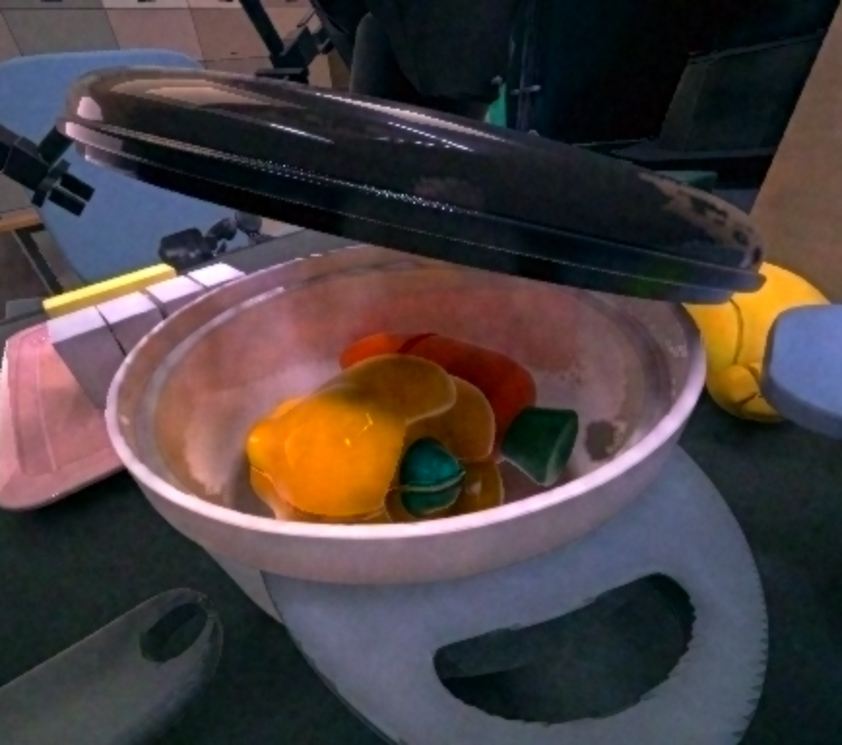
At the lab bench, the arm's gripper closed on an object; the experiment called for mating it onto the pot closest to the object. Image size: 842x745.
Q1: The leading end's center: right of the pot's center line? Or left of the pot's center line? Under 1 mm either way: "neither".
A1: right

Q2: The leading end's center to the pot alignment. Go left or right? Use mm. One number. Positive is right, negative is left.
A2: -7.6

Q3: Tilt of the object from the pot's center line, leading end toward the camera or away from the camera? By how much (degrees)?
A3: toward, 6°

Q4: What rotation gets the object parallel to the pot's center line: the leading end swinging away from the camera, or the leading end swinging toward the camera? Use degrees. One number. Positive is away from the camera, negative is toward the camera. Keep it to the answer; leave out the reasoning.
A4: 6

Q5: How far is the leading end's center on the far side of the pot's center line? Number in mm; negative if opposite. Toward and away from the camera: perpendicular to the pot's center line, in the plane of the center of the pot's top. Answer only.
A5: 4.2

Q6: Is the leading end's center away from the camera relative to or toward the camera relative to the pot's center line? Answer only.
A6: away

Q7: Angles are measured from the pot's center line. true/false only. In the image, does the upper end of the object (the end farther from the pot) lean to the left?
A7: false

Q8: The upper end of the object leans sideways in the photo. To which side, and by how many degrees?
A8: Right, 20°
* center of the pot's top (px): [372, 306]
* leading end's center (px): [397, 208]
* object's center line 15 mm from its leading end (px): [417, 124]
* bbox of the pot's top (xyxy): [108, 236, 707, 537]
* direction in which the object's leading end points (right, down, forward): [-0.20, 0.86, 0.48]
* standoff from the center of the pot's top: 19.8 mm
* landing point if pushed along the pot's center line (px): [403, 295]
